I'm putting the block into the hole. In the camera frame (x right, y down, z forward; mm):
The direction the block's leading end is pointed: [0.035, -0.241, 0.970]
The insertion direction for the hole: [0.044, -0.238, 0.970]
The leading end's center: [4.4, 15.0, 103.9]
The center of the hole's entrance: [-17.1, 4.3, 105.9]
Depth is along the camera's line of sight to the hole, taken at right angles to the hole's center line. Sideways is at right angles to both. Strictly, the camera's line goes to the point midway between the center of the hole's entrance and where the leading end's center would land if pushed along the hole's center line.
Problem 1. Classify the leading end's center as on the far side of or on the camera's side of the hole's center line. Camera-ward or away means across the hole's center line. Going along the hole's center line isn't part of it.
Far side
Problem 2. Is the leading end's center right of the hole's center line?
Yes
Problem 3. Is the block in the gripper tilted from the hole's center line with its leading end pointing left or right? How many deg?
1° left
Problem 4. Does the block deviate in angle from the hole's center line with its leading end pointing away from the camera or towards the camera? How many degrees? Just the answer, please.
0°
